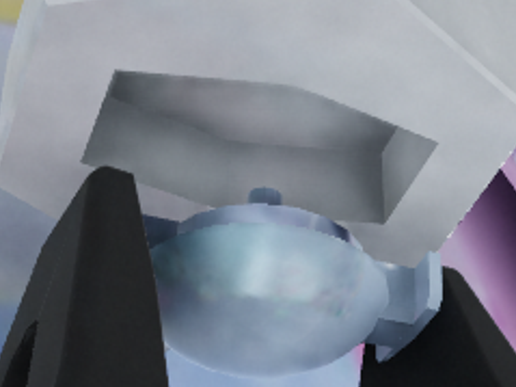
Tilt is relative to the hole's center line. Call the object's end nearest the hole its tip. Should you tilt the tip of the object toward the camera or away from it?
away
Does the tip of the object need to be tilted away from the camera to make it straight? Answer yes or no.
yes
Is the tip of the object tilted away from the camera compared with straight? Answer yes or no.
no
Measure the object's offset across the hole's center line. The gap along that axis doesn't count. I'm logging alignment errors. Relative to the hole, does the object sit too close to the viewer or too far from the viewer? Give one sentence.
It sits too close to the viewer.
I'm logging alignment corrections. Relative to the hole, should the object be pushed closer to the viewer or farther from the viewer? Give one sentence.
It should be pushed farther from the viewer.
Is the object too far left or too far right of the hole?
right
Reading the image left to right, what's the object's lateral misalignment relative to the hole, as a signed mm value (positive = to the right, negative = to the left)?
+1 mm
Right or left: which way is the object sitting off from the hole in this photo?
right
